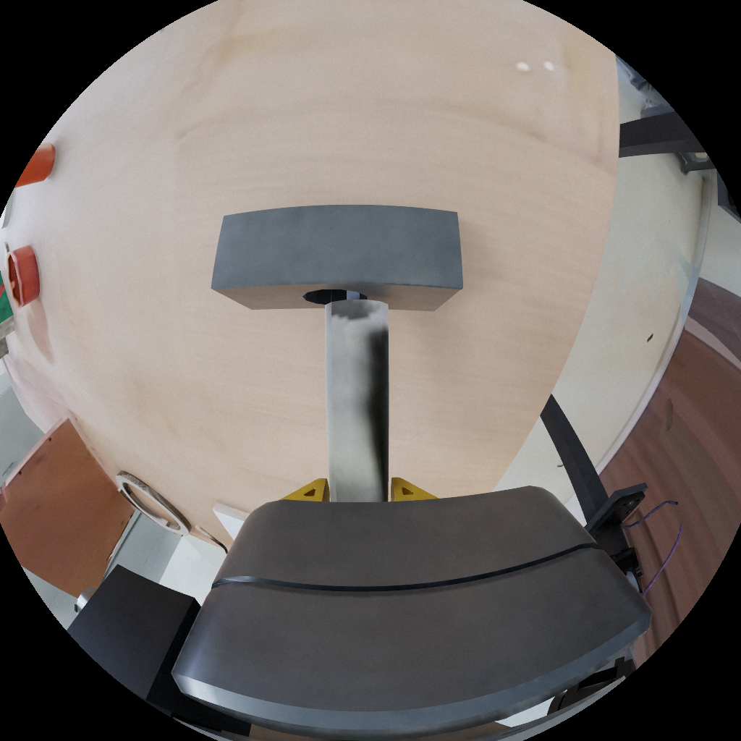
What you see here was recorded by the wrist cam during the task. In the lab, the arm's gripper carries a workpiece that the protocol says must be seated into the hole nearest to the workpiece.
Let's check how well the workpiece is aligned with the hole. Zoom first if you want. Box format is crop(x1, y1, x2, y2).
crop(170, 250, 490, 570)
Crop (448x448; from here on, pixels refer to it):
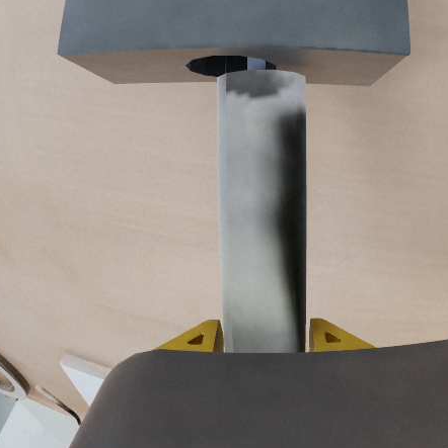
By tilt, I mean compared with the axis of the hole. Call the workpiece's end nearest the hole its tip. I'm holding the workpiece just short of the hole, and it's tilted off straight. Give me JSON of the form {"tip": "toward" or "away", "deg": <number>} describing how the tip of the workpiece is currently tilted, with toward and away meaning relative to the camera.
{"tip": "toward", "deg": 2}
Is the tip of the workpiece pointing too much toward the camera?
Yes
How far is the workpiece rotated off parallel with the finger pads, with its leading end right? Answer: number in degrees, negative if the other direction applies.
1
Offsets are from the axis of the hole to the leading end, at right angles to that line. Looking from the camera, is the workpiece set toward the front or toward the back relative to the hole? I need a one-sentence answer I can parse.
It is set toward the front.
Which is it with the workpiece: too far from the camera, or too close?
Too close to the camera, 5 mm.
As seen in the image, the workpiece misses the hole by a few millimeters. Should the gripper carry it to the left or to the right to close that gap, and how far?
To the left, 9 mm
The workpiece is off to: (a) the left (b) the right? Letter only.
b
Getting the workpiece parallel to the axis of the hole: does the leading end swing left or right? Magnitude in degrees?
right, 1°
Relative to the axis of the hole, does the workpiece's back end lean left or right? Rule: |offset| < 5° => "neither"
neither
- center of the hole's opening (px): (231, 67)
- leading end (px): (261, 78)
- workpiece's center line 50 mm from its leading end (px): (260, 242)
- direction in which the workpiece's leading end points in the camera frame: [0.01, -1.00, -0.04]
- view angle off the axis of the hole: 76°
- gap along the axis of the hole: 4 mm
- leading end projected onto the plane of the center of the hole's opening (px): (261, 65)
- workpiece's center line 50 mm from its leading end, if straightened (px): (257, 243)
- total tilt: 2°
